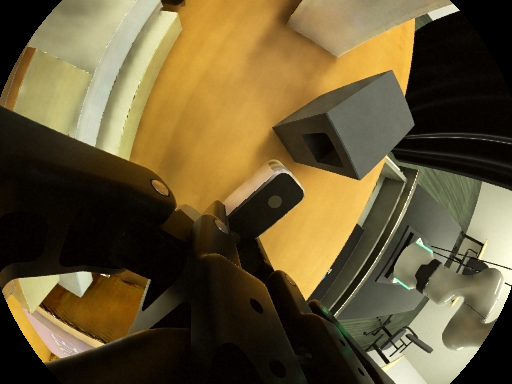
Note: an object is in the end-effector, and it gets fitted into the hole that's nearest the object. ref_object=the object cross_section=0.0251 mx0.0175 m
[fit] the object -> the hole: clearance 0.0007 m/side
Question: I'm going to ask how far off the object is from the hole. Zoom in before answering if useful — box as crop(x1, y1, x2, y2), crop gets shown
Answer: crop(200, 60, 430, 290)
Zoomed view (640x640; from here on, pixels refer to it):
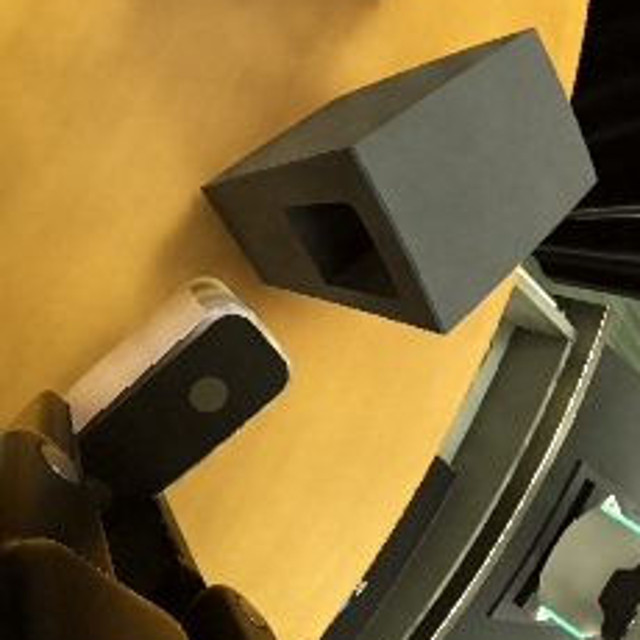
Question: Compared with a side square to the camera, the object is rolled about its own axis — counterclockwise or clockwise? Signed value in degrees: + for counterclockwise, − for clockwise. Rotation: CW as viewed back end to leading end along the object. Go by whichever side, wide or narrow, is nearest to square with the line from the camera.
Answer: -20.5
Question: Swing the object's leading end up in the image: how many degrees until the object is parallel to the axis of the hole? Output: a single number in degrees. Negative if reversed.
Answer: -4.1
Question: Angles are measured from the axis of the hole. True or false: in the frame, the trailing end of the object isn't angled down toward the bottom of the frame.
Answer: False
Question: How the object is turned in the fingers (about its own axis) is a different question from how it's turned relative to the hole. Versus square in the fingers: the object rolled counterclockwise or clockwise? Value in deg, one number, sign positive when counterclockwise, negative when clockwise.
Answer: -0.3
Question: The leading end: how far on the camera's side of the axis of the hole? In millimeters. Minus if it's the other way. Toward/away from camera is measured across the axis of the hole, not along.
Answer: 2
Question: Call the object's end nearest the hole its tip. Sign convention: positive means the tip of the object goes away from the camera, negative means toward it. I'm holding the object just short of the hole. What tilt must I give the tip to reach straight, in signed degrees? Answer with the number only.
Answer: 10.6
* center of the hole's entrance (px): [337, 249]
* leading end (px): [252, 314]
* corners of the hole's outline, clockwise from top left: [279, 206], [351, 201], [404, 302], [326, 284]
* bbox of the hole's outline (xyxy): [279, 201, 404, 302]
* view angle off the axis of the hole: 66.2°
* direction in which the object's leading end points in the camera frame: [0.73, -0.65, -0.18]
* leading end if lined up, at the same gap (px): [250, 316]
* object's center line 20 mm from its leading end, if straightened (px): [155, 388]
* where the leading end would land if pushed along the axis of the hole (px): [341, 246]
